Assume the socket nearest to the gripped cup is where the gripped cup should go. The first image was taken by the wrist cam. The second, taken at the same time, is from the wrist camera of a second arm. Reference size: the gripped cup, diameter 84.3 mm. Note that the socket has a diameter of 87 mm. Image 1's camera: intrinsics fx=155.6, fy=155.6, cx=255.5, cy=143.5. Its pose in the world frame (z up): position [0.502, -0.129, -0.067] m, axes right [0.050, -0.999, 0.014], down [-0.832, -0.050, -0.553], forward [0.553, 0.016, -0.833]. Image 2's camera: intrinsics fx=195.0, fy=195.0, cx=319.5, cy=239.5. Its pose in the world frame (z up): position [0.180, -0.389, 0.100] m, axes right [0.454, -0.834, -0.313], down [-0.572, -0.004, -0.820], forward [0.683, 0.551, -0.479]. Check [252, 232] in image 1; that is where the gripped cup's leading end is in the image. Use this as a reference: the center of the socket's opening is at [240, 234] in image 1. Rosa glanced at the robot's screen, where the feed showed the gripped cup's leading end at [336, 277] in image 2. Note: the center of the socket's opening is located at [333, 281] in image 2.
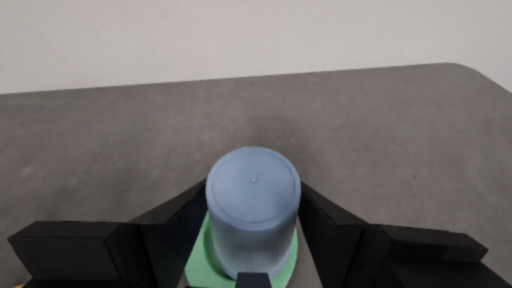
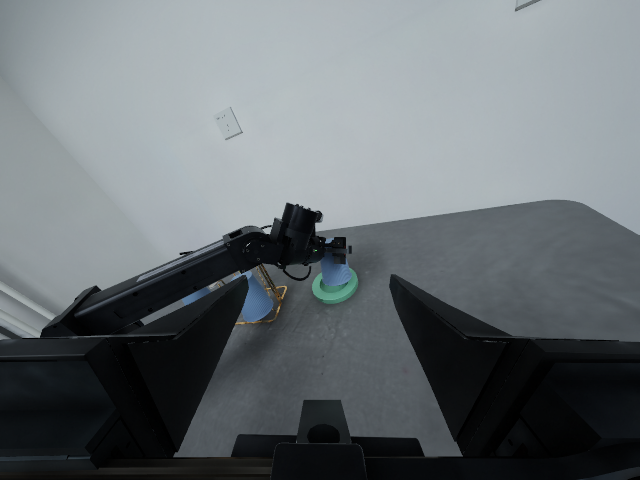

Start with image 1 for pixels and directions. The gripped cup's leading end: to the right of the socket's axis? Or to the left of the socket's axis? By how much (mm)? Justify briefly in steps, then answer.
Leading end at [252, 232], socket at [240, 234]
Gap along the axis ≈ 16.5 mm
Pushed straight in, it lands at [252, 233]
Its miss has a component of 12.1 px right
Scale that way ≈ 0.84 px/mm
Offset = 12.1 / 0.84 = 14.4 mm
Answer: 14.4 mm right
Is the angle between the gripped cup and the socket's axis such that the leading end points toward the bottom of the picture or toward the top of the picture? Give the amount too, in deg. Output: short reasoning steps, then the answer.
Leading end at [252, 232]
50 mm back along its center line: [253, 215]
If it were straight, that would be at [252, 228]
The difference has a component of 13.0 px toward the top of the picture
At about 1.3 px/mm, that's 13.0 / 1.3 = 10.0 mm
Its rear end leans asin(10.0 / 50) = 12° that way, so its leading end points toward the bottom of the picture
Answer: 12 degrees down
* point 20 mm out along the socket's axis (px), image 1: [239, 232]
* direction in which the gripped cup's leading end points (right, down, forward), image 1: [-0.02, 0.71, 0.71]
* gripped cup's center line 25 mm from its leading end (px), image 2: [335, 269]
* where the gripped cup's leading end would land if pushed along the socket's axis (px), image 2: [338, 281]
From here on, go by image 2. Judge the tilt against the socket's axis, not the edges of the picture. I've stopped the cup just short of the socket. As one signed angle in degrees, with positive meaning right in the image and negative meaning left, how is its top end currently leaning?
7°
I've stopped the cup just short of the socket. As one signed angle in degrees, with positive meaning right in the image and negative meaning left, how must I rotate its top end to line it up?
-7°
